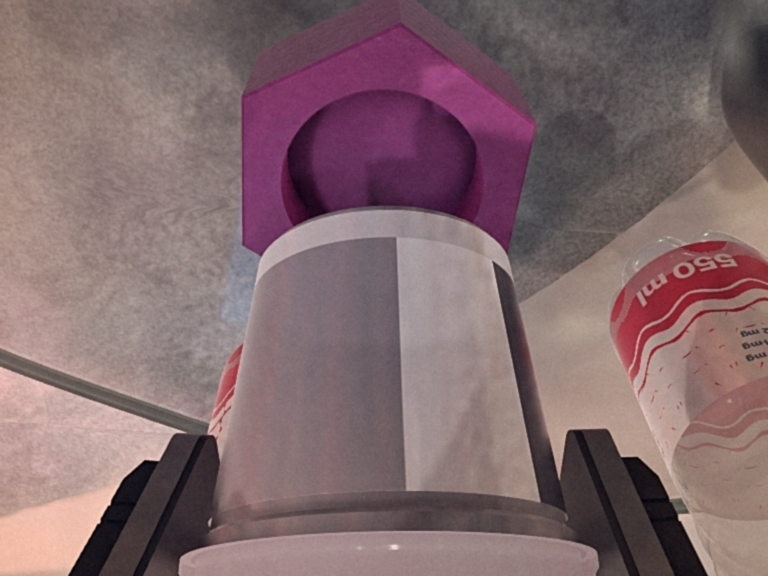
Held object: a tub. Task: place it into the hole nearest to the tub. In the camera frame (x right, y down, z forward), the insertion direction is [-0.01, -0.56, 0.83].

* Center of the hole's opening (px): [382, 188]
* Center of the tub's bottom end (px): [384, 270]
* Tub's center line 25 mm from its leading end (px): [385, 383]
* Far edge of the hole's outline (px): [384, 273]
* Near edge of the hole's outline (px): [380, 89]
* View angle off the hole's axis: 26.3°
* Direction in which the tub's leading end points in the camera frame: [-0.01, -0.89, 0.45]
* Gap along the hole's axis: 71 mm
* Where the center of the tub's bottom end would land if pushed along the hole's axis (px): [381, 138]
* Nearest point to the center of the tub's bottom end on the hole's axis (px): [386, 331]

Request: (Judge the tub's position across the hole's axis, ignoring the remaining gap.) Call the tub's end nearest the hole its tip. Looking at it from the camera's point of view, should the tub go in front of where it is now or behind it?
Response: behind

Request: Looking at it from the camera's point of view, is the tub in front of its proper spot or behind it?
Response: front

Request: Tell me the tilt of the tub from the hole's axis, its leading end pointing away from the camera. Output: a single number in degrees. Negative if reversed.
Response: -29.1
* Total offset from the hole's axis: 16 mm
